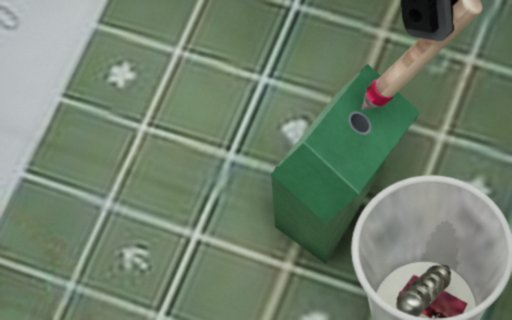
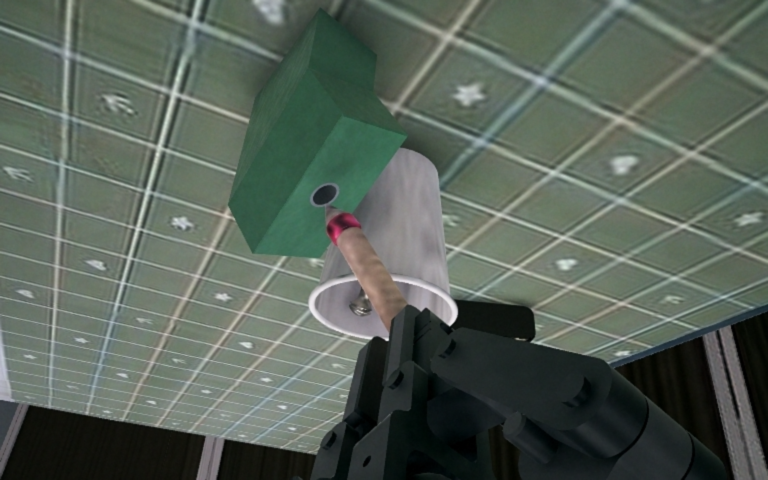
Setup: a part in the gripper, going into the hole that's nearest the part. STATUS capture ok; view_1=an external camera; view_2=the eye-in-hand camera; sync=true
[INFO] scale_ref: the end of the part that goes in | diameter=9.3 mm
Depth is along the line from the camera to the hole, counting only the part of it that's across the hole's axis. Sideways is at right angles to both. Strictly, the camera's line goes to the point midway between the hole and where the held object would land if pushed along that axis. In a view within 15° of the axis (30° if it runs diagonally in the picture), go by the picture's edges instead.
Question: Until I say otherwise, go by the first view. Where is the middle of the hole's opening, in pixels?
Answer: (359, 123)
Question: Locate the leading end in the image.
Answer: (362, 109)
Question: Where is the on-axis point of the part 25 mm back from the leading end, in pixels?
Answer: (391, 82)
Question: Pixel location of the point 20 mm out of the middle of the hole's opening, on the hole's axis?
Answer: (382, 101)
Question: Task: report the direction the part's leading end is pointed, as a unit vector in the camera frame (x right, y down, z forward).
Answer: [-0.49, 0.49, 0.73]
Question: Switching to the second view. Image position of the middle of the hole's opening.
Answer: (324, 195)
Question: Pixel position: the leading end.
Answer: (326, 204)
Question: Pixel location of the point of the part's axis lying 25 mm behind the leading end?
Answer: (354, 249)
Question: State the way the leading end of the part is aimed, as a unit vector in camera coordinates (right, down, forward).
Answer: [-0.47, -0.70, 0.53]
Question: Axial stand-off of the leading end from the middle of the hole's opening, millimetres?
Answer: 7 mm
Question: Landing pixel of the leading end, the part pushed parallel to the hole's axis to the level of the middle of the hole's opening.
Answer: (318, 192)
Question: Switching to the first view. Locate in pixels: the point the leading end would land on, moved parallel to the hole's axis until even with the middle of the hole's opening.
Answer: (354, 116)
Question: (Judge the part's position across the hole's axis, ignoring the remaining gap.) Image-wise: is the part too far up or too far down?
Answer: Too far up
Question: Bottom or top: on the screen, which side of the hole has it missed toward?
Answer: top
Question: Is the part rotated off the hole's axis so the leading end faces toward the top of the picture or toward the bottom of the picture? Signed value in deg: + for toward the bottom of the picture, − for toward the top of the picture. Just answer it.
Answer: 0
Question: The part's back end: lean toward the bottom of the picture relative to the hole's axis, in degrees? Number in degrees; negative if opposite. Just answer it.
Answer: 0
